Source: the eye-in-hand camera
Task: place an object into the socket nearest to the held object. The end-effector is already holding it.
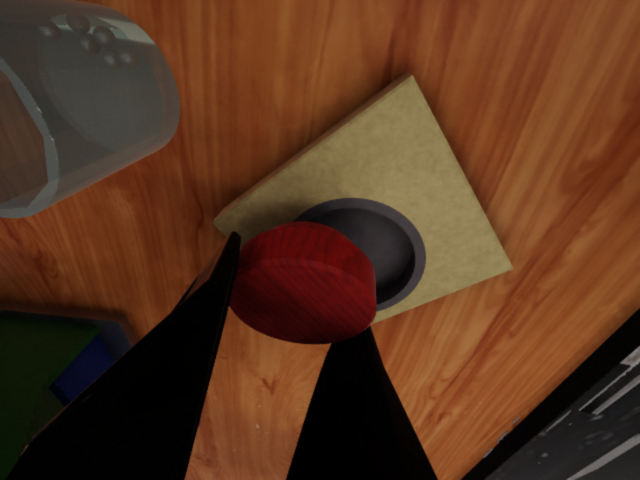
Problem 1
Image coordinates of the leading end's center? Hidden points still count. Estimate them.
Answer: (308, 258)

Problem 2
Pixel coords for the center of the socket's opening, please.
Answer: (350, 263)

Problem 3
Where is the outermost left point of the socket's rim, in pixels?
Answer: (289, 254)

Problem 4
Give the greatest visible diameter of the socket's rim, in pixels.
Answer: 126 px

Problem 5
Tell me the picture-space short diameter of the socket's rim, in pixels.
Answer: 100 px

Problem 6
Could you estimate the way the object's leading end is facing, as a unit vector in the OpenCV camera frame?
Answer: [0.10, -0.71, 0.70]

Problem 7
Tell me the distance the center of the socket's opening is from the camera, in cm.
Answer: 15.2 cm

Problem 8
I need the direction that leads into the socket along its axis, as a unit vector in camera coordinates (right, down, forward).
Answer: [0.11, -0.54, 0.83]

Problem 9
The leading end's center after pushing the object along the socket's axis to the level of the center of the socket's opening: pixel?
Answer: (311, 244)

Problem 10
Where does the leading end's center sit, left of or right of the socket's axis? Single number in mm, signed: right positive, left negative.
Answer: -20.5

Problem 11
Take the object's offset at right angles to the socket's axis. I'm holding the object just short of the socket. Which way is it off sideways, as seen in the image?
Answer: Left.

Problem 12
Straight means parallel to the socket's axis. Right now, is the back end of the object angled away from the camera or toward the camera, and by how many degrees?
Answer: Away from the camera, 12.0 degrees

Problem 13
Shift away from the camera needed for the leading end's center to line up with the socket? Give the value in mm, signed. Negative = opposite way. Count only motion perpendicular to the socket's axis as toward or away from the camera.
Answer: 8.4
